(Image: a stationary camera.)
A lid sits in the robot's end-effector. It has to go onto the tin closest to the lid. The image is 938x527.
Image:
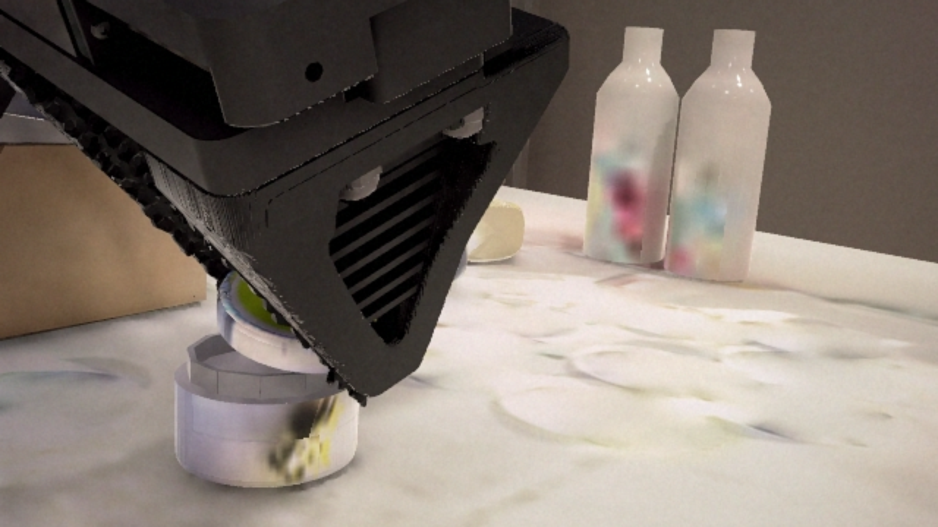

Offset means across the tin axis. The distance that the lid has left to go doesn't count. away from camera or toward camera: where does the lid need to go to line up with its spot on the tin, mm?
away from camera, 6 mm
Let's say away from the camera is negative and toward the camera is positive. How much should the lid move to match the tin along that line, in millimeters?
-6 mm
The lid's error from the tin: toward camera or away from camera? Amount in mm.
Toward camera, 6 mm.
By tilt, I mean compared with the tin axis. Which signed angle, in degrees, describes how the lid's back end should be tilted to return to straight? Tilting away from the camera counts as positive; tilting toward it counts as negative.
+18°
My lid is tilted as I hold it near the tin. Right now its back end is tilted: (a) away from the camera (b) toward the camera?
b
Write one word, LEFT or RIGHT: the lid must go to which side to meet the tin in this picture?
LEFT
